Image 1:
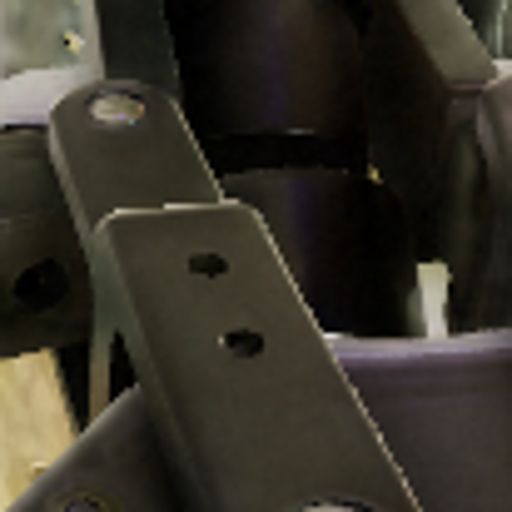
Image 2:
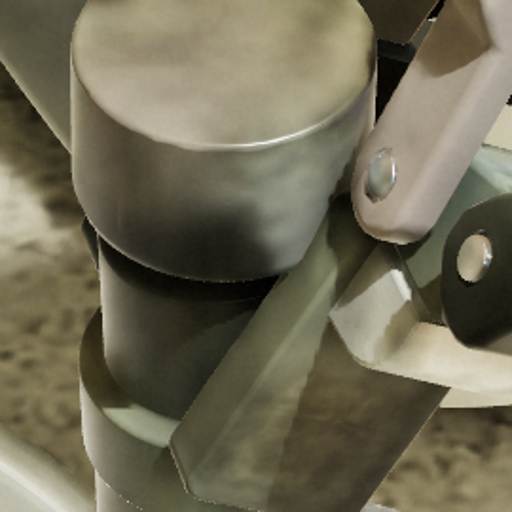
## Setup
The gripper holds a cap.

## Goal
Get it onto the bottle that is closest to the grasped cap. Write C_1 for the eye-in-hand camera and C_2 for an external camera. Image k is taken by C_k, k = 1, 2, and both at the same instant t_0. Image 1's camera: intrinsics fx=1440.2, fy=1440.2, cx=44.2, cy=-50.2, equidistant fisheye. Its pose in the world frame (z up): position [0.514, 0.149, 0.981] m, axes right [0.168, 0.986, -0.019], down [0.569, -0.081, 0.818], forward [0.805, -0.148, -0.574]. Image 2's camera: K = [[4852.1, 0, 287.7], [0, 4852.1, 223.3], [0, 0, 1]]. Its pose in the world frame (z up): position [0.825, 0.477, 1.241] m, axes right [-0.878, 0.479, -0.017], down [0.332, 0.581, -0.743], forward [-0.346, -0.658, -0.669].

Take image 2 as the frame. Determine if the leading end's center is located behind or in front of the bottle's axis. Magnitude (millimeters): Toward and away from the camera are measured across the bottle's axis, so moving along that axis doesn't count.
in front, 0.6 mm

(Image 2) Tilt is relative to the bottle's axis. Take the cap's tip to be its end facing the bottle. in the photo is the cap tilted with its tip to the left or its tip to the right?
left

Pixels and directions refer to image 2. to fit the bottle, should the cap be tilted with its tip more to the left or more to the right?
right

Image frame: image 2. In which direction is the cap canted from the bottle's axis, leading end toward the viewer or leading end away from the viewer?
away

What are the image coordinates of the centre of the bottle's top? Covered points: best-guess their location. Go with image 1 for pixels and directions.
(263, 182)

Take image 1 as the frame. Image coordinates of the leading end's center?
(273, 227)

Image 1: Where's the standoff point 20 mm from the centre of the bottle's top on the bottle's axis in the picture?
(273, 351)

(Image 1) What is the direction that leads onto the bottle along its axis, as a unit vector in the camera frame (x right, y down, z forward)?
[0.02, -0.82, 0.57]

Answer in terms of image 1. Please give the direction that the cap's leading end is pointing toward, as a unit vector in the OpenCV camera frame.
[-0.02, -0.80, 0.60]

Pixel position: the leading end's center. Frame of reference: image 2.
(221, 183)

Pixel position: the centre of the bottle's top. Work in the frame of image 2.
(218, 222)

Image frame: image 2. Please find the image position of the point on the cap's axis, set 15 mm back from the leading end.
(223, 73)

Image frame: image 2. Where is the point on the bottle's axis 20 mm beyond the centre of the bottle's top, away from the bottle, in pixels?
(212, 72)

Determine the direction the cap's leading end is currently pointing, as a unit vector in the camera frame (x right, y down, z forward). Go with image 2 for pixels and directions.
[-0.02, 0.72, 0.69]

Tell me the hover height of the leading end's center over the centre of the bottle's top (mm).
5.7 mm

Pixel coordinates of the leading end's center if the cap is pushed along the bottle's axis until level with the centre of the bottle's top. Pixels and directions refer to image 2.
(223, 225)

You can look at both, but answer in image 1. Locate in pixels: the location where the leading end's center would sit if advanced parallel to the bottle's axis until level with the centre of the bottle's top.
(270, 181)

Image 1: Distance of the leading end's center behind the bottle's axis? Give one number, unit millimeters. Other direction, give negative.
-0.2
